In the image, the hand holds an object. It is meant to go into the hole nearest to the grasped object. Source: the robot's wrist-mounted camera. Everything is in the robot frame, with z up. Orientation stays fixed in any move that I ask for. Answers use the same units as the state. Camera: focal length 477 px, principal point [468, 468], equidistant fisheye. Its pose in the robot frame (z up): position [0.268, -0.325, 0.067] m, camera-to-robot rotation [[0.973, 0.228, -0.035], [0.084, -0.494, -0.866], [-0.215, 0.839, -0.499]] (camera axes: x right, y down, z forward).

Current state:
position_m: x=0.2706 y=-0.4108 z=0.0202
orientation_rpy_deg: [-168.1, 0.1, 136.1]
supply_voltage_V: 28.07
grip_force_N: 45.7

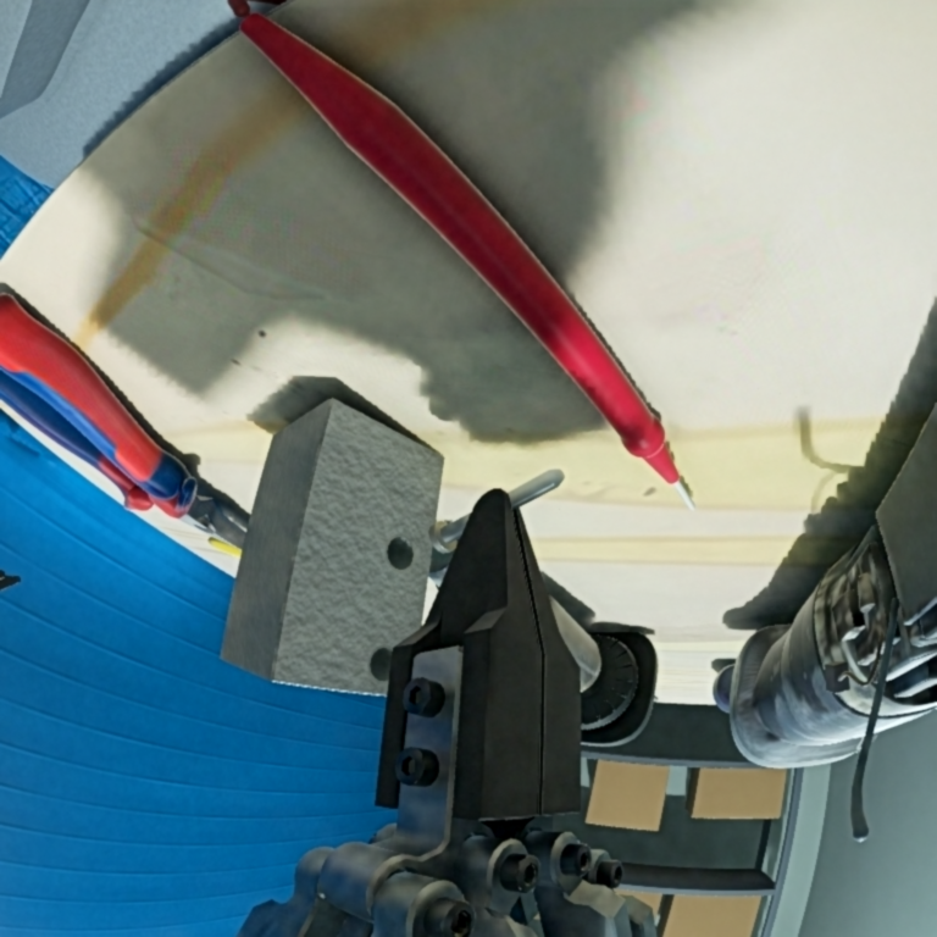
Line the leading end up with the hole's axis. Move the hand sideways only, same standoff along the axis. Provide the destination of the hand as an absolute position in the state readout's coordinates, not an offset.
x=0.2725 y=-0.4125 z=0.0208
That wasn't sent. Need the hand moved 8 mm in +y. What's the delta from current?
x=0.0000 y=0.0080 z=0.0000
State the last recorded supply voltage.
28.07 V
